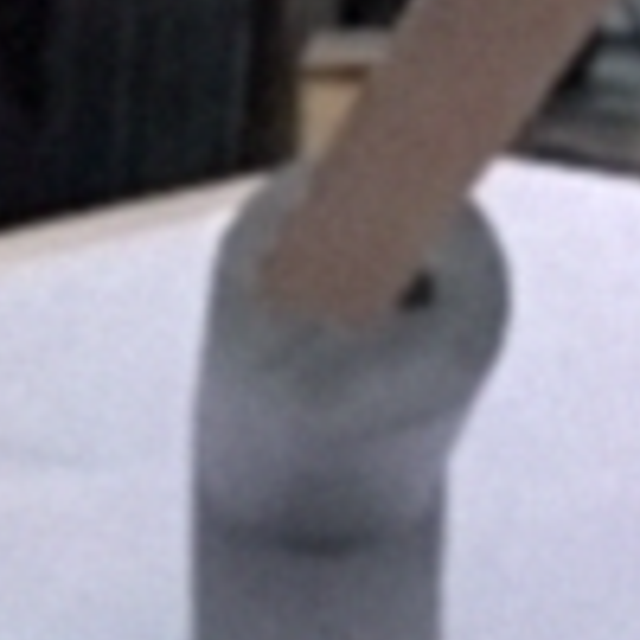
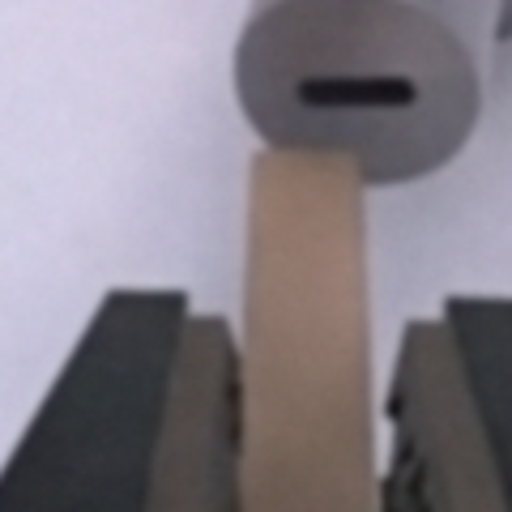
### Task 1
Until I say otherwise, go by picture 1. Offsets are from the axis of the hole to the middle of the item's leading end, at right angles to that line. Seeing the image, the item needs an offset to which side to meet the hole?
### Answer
The right

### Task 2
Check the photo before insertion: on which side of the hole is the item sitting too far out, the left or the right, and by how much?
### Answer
The left, 3 mm

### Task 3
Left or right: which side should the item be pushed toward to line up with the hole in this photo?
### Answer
right

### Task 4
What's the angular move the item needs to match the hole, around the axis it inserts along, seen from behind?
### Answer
12 degrees counterclockwise

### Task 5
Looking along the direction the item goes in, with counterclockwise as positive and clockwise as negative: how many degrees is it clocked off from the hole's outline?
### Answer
-12°

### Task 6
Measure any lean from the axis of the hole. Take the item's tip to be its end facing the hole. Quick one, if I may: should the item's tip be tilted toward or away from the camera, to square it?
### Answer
Away

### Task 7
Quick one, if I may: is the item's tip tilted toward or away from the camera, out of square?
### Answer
Toward

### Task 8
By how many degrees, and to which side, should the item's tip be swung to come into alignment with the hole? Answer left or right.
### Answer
9 degrees, right

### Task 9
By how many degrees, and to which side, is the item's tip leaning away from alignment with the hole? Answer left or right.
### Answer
9 degrees, left

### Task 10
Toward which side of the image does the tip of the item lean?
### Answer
Left

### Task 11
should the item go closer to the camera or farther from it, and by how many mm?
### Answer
farther from the camera, 4 mm
